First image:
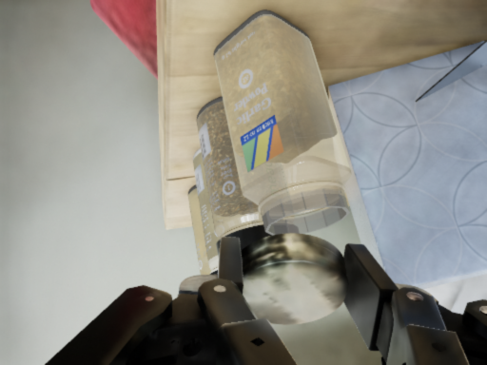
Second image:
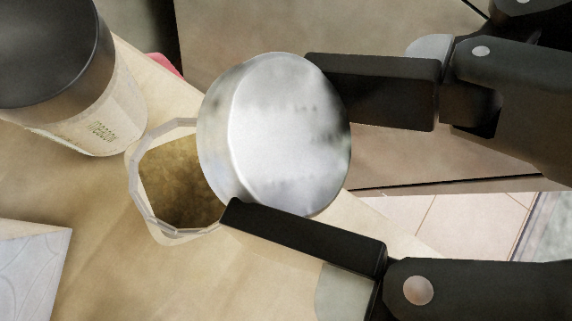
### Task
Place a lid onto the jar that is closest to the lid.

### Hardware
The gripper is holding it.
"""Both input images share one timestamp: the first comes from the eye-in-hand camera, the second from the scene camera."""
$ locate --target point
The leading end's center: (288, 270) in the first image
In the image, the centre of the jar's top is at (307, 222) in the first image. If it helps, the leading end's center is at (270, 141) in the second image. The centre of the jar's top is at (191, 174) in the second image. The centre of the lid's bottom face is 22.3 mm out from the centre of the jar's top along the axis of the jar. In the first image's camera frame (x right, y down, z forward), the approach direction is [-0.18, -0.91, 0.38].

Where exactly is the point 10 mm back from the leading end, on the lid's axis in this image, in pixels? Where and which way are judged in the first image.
(290, 292)
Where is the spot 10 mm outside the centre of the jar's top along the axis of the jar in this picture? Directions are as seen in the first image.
(312, 243)
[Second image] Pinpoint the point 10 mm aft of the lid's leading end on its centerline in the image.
(294, 136)
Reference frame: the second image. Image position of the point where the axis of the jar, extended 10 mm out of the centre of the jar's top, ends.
(191, 172)
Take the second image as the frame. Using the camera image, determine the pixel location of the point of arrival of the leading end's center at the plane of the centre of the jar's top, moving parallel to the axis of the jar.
(257, 152)
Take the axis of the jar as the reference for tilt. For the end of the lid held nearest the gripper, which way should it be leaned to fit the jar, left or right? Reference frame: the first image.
right
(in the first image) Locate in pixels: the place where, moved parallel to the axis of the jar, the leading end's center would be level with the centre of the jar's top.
(275, 216)
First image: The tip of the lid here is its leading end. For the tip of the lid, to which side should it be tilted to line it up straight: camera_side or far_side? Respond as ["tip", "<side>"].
["tip", "camera_side"]
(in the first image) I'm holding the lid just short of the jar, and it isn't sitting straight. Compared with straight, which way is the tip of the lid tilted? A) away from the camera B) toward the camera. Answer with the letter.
A
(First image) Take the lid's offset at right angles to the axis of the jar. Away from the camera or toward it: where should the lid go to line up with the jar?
Away from it
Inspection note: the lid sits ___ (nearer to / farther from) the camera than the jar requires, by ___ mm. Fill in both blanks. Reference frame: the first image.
Nearer to, 18.8 mm
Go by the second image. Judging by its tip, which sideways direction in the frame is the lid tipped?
Left
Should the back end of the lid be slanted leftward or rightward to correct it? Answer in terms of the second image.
It should be slanted leftward.
